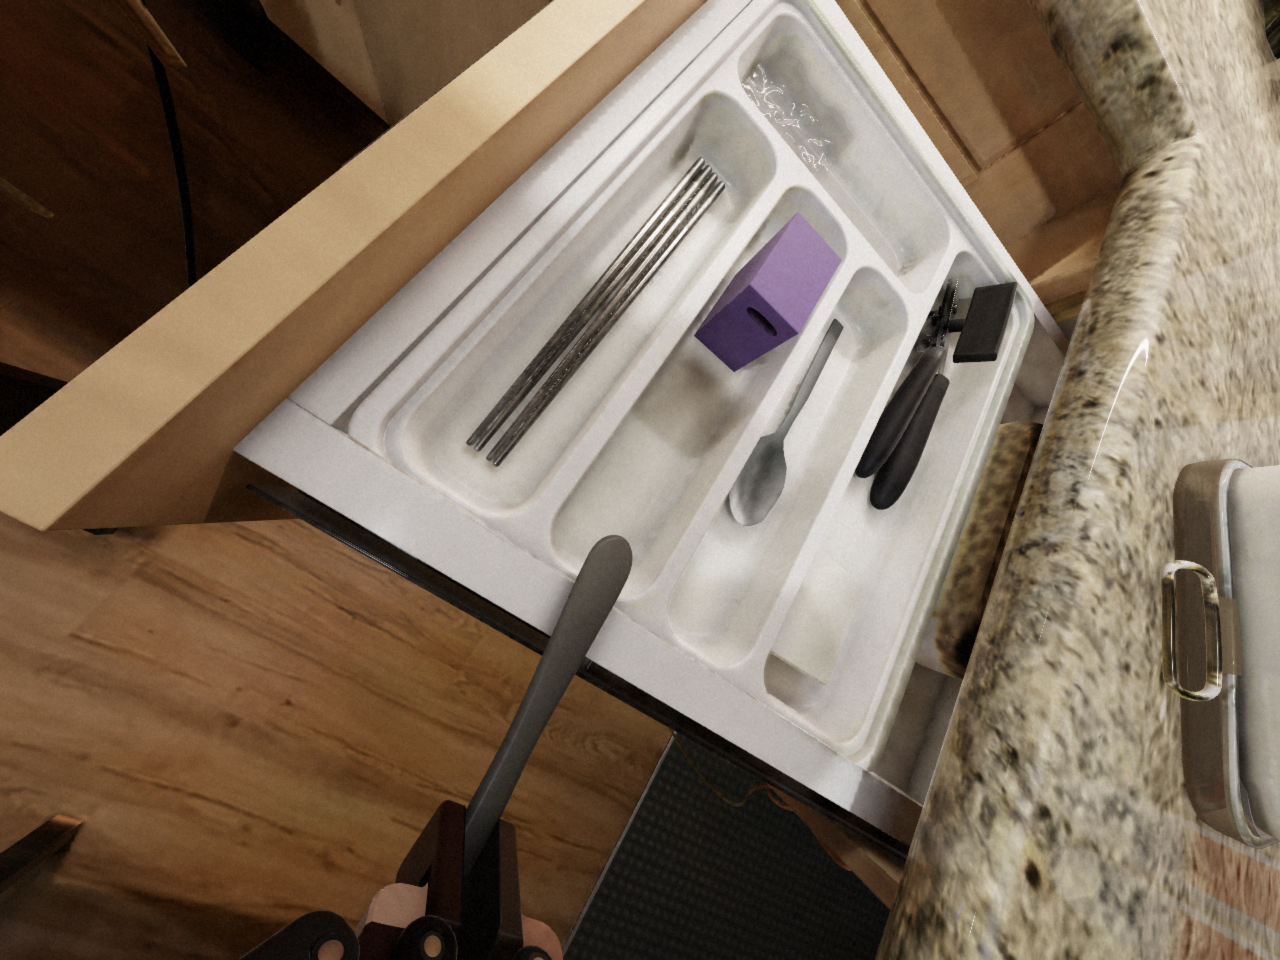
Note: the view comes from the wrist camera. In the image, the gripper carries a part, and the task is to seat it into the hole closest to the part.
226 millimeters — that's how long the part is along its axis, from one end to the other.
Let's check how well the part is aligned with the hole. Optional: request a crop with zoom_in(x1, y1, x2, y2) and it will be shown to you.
zoom_in(330, 120, 940, 730)
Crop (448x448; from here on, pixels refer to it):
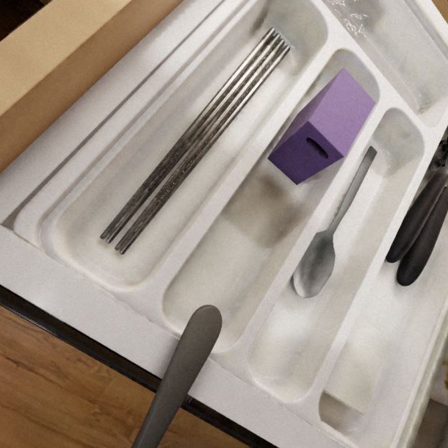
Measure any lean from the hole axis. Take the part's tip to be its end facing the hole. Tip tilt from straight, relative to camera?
12° away from the camera.
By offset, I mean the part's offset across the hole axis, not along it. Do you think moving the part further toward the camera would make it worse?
No
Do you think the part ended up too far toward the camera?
No
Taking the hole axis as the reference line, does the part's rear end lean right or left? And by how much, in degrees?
right, 5°
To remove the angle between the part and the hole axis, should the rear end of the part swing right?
no
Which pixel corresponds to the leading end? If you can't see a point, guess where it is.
(215, 306)
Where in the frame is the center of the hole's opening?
(317, 148)
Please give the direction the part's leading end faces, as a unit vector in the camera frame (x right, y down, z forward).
[0.42, -0.78, 0.46]
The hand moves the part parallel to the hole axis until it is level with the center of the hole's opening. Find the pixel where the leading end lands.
(313, 150)
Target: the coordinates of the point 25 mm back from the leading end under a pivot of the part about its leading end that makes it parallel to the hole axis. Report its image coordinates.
(191, 344)
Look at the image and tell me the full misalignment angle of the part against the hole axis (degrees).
13°
